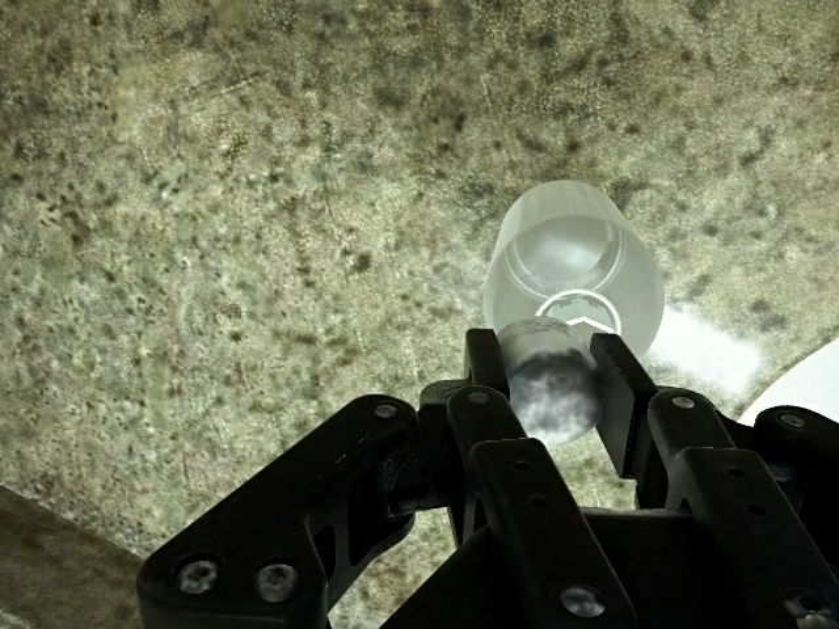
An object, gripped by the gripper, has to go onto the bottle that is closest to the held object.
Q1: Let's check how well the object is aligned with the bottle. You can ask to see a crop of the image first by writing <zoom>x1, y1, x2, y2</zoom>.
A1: <zoom>370, 230, 620, 480</zoom>
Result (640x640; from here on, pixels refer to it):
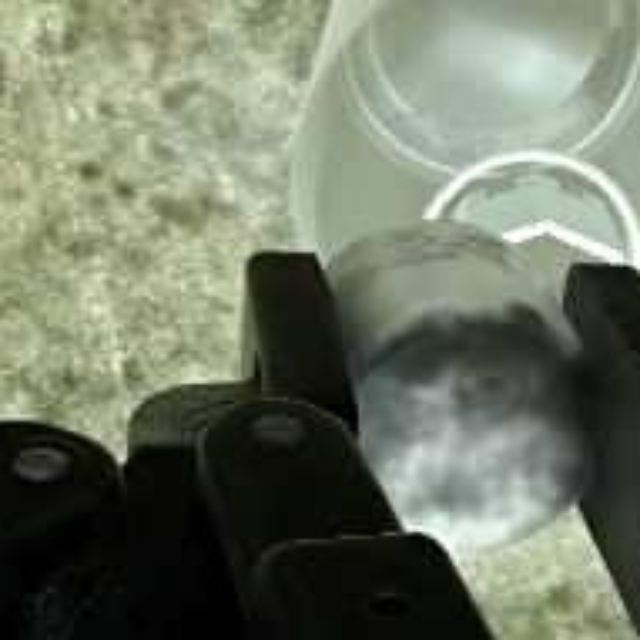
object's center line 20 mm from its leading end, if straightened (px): [424, 420]
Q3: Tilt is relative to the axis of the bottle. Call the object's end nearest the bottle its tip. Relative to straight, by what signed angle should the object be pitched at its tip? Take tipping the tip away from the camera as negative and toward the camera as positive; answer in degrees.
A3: -4°
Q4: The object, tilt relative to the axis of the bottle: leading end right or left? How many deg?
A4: left, 9°
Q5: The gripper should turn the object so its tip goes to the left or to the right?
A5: So the tip goes to the right.
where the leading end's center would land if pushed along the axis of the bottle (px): [426, 309]
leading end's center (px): [425, 342]
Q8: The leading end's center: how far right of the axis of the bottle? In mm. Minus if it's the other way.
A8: -12
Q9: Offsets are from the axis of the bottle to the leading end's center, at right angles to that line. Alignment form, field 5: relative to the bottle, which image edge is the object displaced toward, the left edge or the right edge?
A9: Left edge
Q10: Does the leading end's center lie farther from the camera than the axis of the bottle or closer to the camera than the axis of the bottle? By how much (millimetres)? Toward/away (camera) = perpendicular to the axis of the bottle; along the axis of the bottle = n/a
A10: closer, 2 mm
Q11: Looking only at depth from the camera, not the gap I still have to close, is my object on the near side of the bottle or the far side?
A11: It's on the near side.
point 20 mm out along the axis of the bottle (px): [550, 391]
